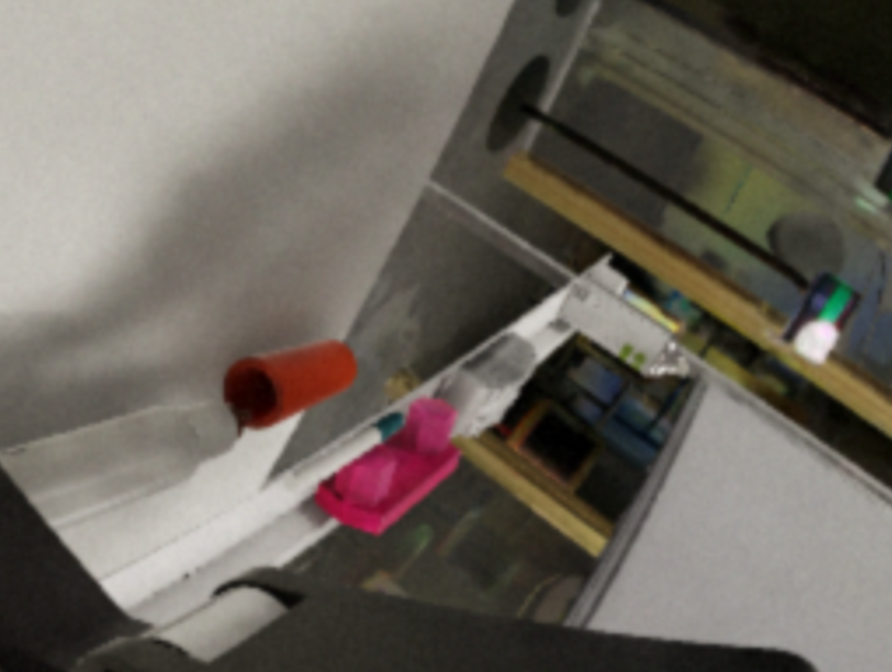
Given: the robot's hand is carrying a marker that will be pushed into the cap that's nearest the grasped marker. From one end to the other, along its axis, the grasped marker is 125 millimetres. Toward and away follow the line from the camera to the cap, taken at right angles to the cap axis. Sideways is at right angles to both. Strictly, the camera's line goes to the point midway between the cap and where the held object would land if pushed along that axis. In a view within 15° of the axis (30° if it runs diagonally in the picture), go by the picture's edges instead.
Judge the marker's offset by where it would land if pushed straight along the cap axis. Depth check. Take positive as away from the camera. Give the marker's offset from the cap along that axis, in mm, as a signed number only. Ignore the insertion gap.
-4
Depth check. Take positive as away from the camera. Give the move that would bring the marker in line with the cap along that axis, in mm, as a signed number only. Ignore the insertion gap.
+4
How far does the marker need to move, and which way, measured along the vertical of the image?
4 mm toward the top
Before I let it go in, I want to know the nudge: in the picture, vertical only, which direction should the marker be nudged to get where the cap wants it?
Up
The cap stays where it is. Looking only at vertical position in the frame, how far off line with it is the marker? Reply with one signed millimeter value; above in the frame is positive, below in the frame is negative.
-4 mm
